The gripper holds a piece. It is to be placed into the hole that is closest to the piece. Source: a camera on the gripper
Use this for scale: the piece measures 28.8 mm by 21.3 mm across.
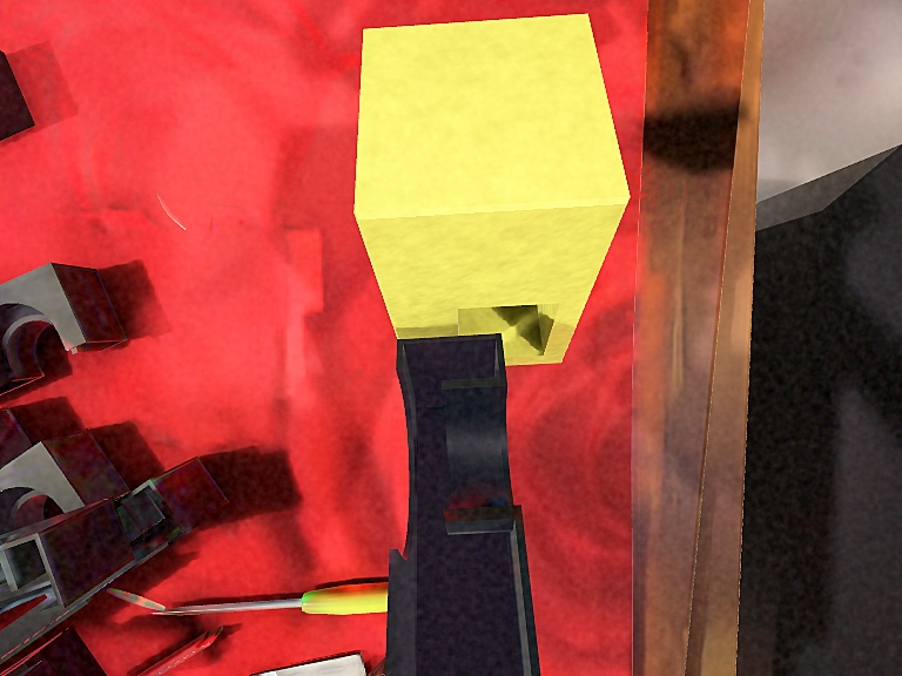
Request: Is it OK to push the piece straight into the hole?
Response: Not yet. Swing the piece's back end 12° away from the camera, pivoting on its leading end. Shift the piece 12.7 mm right and 5.6 mm away from the camera. Then push it straight in.
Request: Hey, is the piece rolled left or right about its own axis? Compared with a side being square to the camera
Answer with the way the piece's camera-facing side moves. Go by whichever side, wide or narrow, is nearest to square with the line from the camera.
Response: Left
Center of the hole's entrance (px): (504, 334)
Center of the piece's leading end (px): (452, 373)
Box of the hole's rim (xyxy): [456, 303, 559, 359]
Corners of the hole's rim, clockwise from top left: (456, 308), (559, 303), (543, 355), (460, 359)
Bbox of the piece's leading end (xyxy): [396, 332, 501, 406]
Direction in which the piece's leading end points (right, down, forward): [-0.03, -0.81, 0.59]
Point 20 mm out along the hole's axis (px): (511, 414)
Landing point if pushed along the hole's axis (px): (451, 328)
